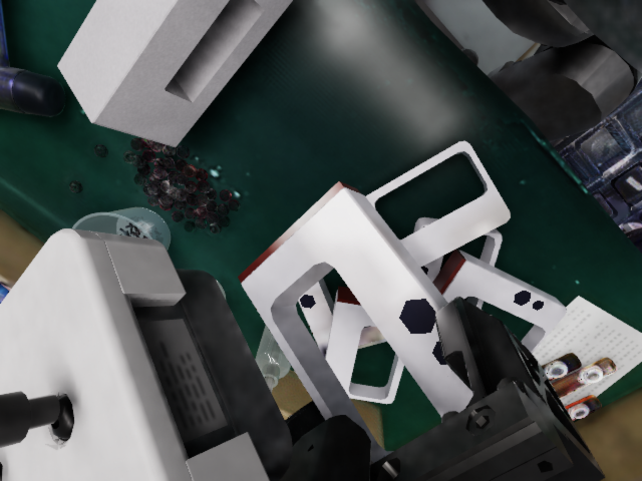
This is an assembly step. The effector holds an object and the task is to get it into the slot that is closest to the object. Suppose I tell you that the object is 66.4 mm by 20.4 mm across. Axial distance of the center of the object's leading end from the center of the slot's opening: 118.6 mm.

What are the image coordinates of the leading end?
(296, 233)

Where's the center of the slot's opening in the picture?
(213, 50)

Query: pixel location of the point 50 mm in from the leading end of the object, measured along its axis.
(359, 327)

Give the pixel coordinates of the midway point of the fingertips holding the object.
(384, 355)

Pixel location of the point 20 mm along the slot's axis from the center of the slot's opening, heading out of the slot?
(232, 73)

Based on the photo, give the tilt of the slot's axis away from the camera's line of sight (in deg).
45°

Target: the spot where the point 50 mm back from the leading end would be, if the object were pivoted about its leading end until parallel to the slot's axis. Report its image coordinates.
(363, 324)

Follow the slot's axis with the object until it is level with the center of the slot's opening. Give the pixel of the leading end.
(173, 66)

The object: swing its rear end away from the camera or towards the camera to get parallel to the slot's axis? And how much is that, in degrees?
away, 3°

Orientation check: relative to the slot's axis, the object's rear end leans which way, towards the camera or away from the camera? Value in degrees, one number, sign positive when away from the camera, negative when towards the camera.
-3

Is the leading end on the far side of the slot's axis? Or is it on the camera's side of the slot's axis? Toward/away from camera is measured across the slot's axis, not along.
camera's side

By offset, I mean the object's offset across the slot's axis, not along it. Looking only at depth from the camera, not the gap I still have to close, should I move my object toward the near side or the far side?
Toward the far side.

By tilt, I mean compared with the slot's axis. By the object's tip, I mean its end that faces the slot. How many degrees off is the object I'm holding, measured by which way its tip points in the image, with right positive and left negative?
2°

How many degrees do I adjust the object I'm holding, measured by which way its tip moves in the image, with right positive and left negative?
-2°

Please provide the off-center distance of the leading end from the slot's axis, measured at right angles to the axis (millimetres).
24.0 mm
